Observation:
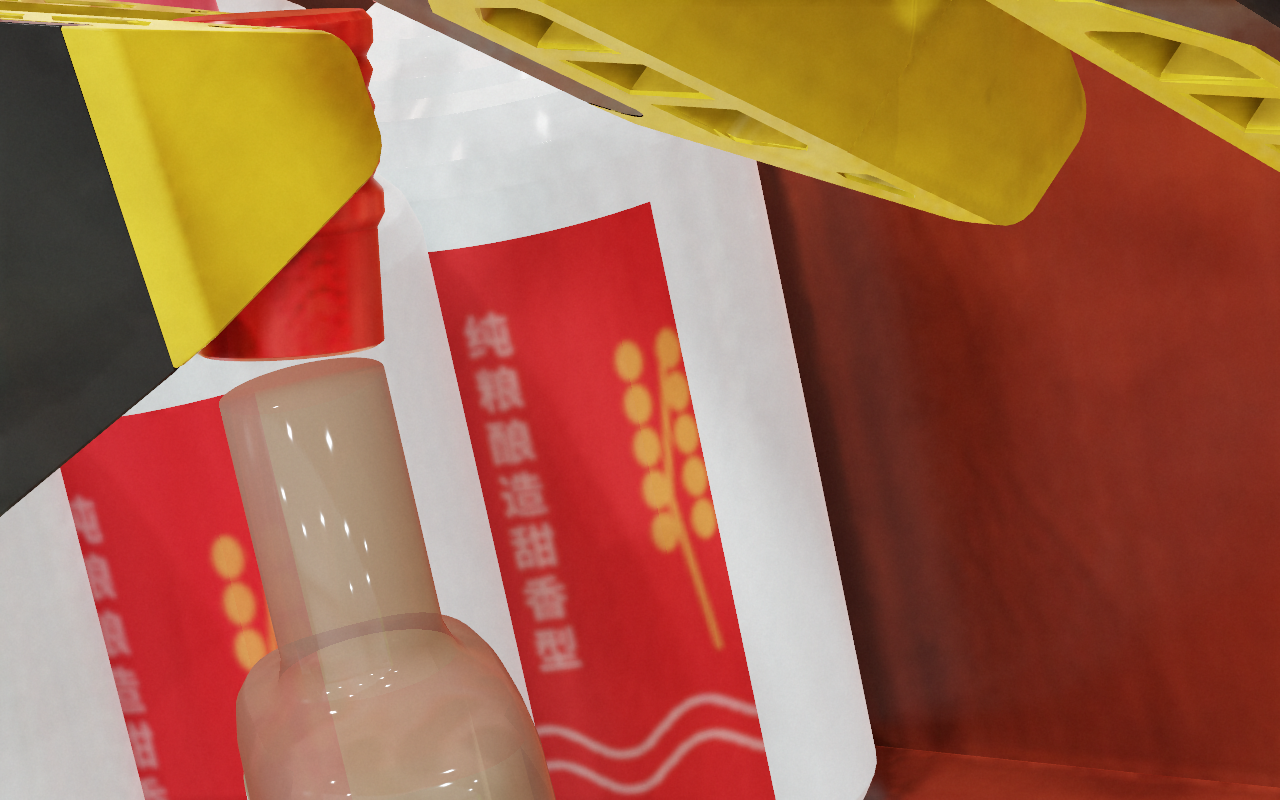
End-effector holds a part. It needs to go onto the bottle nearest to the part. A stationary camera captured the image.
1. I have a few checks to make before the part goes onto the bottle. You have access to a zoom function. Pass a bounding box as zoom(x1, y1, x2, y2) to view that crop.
zoom(0, 0, 660, 660)
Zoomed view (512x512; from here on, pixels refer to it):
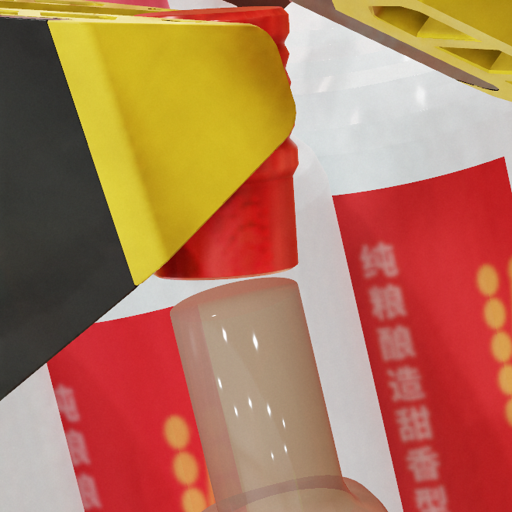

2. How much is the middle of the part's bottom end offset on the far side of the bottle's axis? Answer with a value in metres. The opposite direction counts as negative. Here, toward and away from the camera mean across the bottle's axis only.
+0.0022

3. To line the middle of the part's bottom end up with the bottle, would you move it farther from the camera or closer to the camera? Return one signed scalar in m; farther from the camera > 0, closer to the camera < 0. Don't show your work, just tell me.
-0.0022

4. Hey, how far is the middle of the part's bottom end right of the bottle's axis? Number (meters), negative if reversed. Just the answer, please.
-0.0004

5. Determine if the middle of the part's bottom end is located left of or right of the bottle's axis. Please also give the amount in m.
0.0004 m left

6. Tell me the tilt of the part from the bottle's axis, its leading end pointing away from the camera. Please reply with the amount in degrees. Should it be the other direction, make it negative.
-8

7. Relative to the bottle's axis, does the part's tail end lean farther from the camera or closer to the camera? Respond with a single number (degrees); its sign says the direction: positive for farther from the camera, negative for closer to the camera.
+8

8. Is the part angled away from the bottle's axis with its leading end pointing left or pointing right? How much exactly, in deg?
10 degrees left

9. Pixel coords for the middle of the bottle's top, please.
(233, 299)

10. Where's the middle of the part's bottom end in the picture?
(224, 271)

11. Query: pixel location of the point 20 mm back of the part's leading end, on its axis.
(215, 129)

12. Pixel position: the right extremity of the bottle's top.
(298, 283)

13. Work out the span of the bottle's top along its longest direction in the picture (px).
132

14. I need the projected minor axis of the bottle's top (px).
34

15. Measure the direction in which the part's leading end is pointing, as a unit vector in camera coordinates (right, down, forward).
[0.05, 0.99, 0.13]

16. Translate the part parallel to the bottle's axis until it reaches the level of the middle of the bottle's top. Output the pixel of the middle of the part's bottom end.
(230, 295)
